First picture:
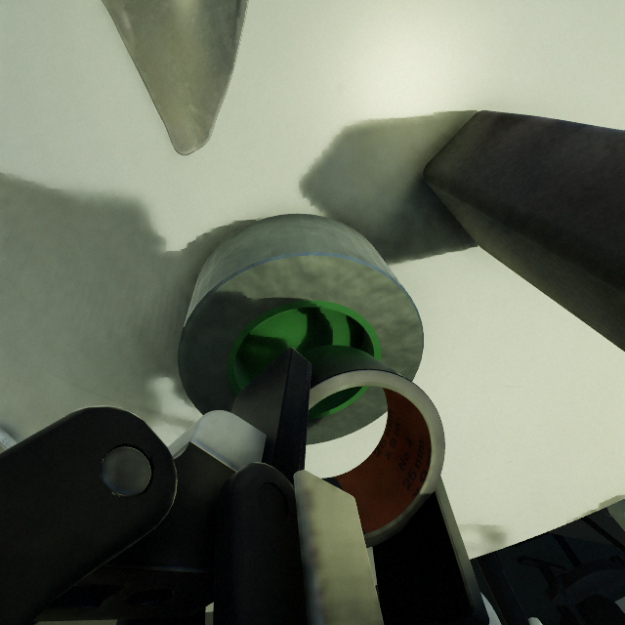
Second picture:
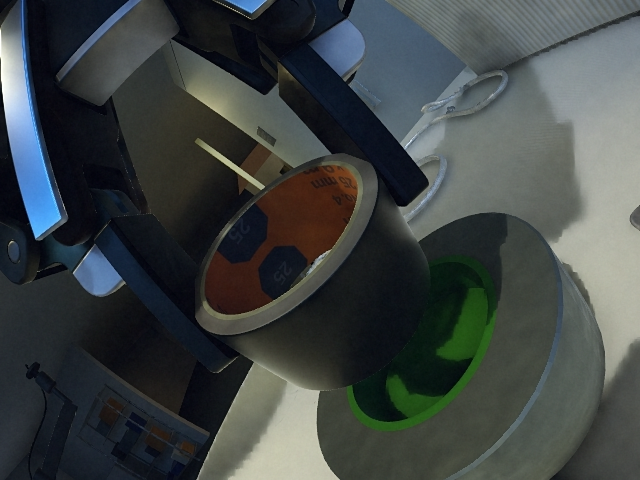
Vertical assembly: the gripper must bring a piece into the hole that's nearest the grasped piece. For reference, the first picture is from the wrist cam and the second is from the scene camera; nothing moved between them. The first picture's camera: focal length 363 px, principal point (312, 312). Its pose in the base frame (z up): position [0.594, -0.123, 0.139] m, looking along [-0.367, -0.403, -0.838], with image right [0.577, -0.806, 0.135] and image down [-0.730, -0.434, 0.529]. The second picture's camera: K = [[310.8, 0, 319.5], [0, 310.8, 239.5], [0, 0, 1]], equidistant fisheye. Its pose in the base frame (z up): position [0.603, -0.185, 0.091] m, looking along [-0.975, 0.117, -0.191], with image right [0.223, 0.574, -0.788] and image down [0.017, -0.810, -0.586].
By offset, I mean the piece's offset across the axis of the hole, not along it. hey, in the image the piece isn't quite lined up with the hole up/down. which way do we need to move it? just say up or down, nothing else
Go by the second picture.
up

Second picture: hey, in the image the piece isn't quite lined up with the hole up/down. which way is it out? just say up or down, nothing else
down

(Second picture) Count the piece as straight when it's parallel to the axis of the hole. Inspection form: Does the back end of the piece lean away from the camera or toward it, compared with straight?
The back end leans 23° toward the camera.

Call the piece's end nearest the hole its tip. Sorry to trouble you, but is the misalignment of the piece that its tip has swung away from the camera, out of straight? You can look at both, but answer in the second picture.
Yes

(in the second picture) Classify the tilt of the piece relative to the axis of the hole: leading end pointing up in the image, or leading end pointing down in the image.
down

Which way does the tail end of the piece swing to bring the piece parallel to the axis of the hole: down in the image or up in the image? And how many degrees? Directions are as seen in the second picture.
down, 8°

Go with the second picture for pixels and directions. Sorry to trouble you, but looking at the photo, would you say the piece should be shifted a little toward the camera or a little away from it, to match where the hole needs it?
away

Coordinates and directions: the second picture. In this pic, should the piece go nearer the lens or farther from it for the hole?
Farther
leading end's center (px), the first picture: (329, 418)
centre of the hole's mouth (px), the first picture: (305, 367)
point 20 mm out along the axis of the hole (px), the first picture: (313, 408)
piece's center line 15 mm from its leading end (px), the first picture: (345, 442)
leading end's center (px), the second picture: (338, 299)
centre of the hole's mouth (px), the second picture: (411, 336)
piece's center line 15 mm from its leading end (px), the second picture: (302, 262)
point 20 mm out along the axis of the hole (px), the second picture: (358, 300)
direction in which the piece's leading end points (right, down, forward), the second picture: [0.55, 0.64, 0.54]
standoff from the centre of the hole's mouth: 25.8 mm
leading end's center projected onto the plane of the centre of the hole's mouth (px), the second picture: (411, 348)
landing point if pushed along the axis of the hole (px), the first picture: (317, 363)

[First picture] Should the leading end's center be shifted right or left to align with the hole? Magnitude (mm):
left, 4.2 mm

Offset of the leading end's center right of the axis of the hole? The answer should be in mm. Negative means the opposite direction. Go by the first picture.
4.2
